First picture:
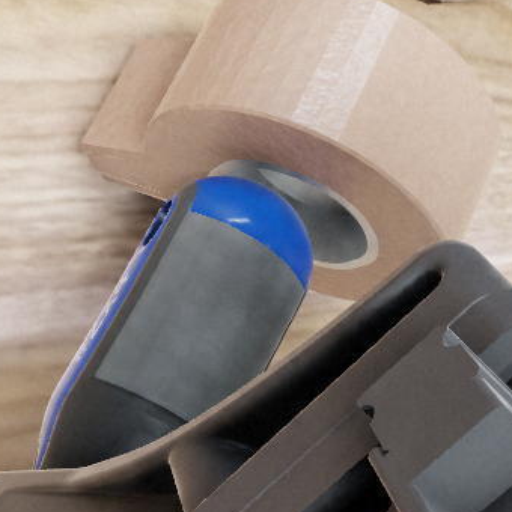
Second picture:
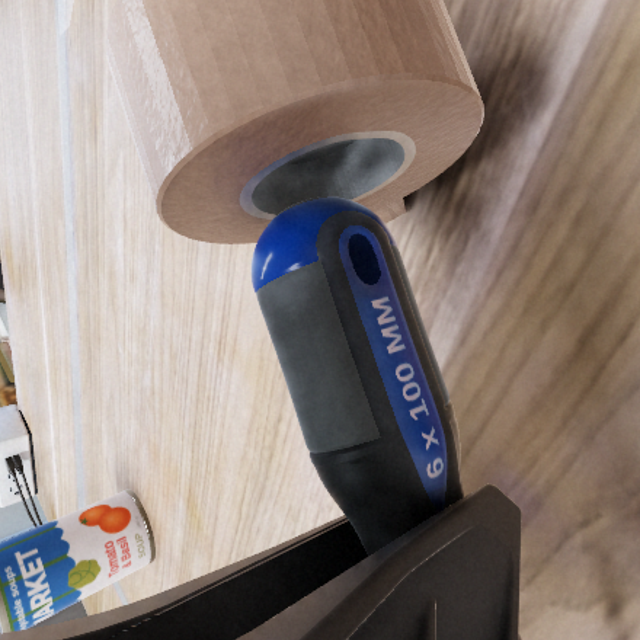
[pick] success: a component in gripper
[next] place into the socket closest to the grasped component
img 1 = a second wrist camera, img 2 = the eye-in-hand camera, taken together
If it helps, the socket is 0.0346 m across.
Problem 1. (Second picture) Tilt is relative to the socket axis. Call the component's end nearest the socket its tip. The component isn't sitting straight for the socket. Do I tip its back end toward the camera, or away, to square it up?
Toward

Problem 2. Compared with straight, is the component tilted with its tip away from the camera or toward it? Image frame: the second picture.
It's tilted with its tip toward the camera.

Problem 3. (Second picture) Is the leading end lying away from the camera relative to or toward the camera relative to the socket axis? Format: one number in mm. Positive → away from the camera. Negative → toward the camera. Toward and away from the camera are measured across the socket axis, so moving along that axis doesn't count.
+6.3

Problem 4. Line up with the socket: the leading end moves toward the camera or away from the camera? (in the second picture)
toward

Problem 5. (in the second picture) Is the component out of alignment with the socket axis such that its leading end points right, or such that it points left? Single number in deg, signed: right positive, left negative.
+1

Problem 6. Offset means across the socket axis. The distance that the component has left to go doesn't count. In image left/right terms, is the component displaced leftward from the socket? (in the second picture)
Yes

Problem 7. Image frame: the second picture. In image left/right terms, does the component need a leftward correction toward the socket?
No
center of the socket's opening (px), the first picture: (292, 218)
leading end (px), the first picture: (262, 197)
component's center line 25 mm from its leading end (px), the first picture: (208, 298)
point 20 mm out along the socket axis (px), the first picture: (254, 297)
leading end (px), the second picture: (306, 206)
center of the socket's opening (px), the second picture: (330, 180)
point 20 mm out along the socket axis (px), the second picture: (361, 265)
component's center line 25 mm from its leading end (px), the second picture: (341, 309)
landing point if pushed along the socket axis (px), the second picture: (304, 200)
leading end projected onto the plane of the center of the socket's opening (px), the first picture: (265, 191)

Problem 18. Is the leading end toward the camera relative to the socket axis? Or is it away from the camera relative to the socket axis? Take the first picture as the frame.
toward

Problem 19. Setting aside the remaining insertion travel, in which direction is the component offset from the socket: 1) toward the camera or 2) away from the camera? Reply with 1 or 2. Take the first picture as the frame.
1
